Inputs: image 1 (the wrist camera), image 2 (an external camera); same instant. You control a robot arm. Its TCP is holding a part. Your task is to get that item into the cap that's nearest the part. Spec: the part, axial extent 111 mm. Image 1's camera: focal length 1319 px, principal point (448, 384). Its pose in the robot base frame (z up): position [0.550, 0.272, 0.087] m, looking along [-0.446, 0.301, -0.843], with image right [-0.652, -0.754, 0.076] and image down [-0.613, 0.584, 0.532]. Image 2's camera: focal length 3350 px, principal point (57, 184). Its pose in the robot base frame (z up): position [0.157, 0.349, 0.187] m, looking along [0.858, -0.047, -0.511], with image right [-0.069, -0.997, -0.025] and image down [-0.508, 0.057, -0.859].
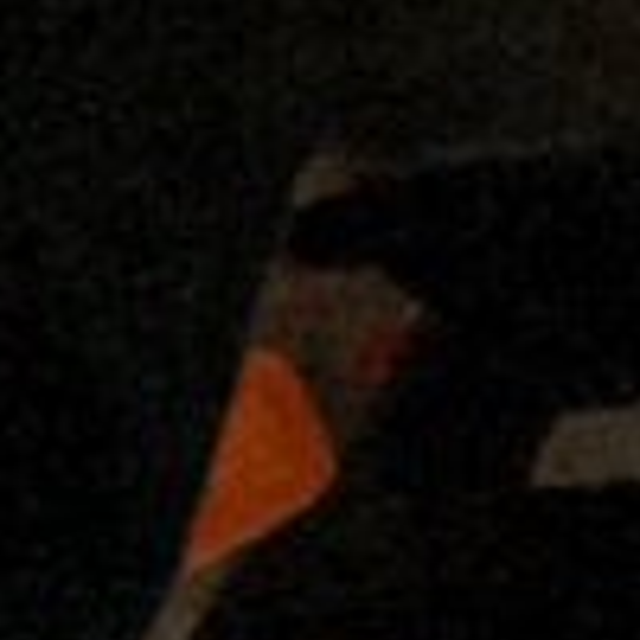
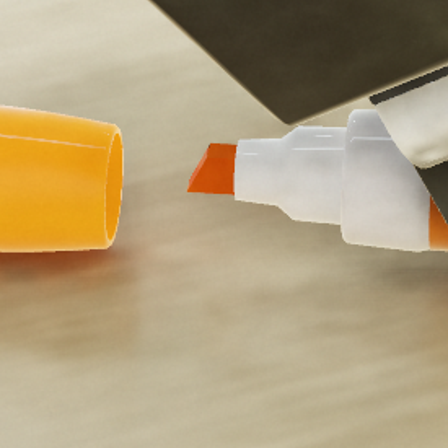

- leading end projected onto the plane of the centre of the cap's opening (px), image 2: (116, 169)
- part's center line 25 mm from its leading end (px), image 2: (396, 186)
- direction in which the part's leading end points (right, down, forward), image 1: [-0.89, 0.42, 0.19]

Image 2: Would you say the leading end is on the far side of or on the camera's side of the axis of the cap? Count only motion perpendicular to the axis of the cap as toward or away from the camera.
far side

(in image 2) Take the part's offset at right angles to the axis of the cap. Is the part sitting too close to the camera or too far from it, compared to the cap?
Too far
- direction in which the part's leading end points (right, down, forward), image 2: [-0.98, -0.06, 0.16]
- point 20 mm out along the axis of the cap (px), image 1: (482, 331)
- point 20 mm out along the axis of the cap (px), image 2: (279, 198)
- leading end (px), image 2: (188, 174)

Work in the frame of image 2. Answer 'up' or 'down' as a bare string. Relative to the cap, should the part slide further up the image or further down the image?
down

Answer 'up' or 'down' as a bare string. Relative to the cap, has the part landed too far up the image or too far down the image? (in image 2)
up
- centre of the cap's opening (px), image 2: (113, 186)
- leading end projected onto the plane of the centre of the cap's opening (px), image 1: (282, 406)
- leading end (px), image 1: (363, 368)
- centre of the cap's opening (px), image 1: (295, 419)

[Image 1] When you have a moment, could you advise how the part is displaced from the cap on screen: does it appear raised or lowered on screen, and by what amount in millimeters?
Raised, 1.6 mm

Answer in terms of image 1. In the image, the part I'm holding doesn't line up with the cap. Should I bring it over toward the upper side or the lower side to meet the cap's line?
lower
